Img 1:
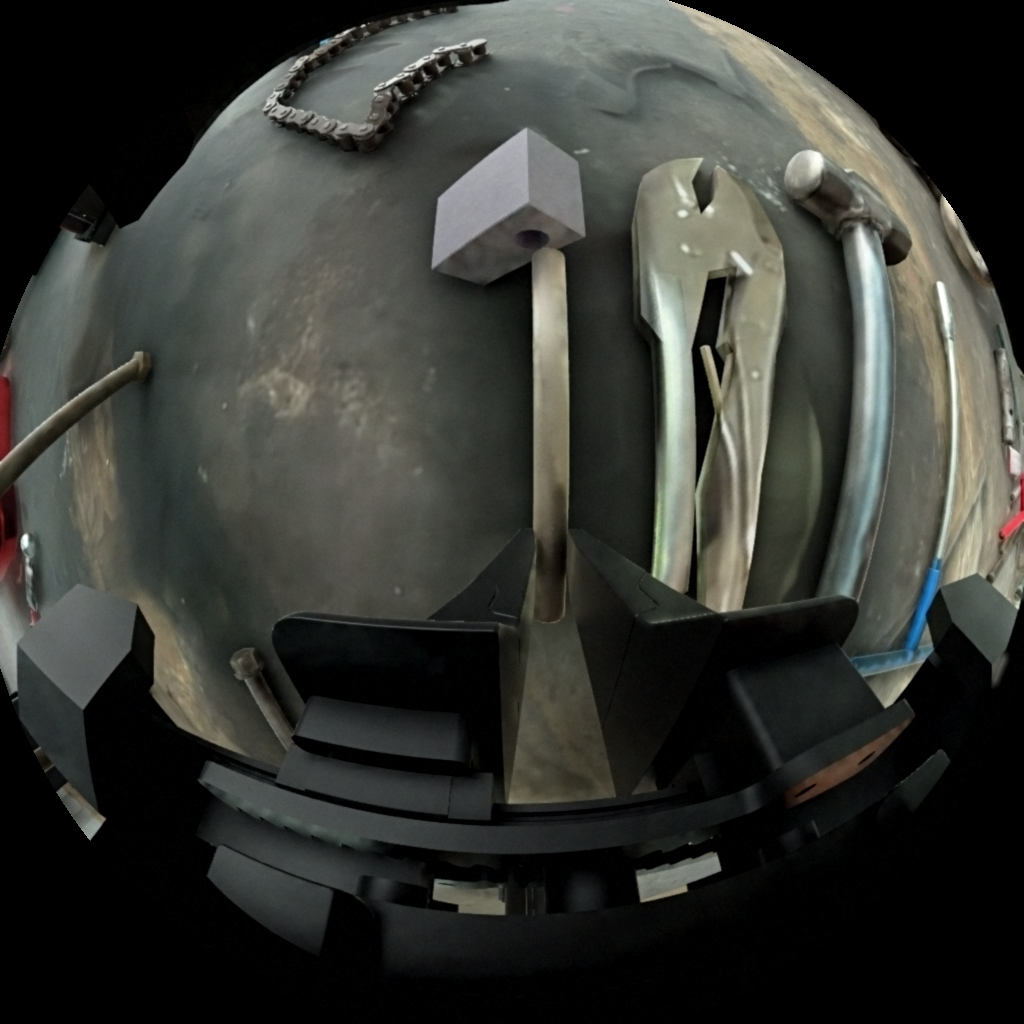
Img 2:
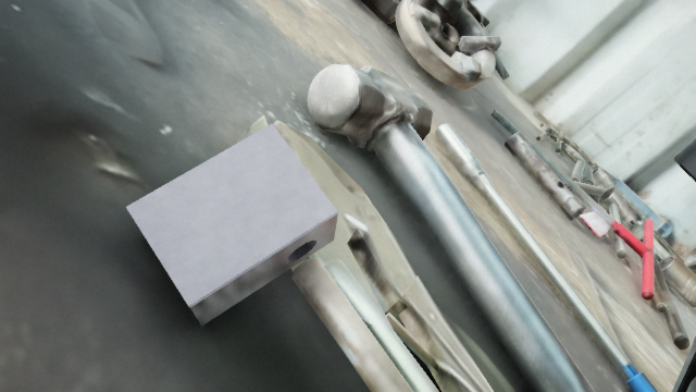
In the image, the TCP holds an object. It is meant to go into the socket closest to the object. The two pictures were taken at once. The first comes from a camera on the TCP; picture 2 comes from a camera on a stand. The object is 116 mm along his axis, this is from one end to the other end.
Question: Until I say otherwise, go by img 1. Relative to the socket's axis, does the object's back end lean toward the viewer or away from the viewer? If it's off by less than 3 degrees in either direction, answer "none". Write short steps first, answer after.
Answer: If it were straight, the object would be seen about 58° from end-on
It's seen about 58° from end-on
Its back end leans 58 - 58 = 0°
=> none
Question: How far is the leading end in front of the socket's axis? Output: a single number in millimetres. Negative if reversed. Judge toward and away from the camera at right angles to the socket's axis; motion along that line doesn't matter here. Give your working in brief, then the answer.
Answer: Img 1: leading end at (548,253), socket at (531,239)
Img 2: leading end at (303,265), socket at (301,251)
Let g be the gap along the axis, d the offset away from img 1's camera, and s the offset to the right in img 1
s ≈ 5.0 mm
In img 1 it looks 4.8 mm out along the axis: 0.83 g + 0.56 d - 0.01 s = 4.8
In img 2 it looks -2.0 mm across the axis (right is positive): -0.82 d + 0.58 s = -2.0
Solving: g = 1.8 mm, d = 6.0 mm
=> -6.0
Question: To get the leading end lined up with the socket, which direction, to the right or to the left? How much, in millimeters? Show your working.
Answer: Leading end at (548,253), socket at (531,239)
Gap along the axis ≈ 1.9 mm
Pushed straight in, it lands at (547,249)
Its miss has a component of 16.2 px to the right
Scale that way ≈ 3.25 px/mm
Offset = 16.2 / 3.25 = 5.0 mm
=> left, 5.0 mm
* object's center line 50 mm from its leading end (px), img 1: (551,403)
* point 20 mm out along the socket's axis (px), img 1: (532,294)
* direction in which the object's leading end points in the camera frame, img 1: [0.00, -0.99, -0.15]
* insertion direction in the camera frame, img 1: [0.00, -0.99, -0.14]
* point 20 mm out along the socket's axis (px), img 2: (339,305)
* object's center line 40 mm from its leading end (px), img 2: (379,373)
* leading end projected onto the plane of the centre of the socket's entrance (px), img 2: (299,260)
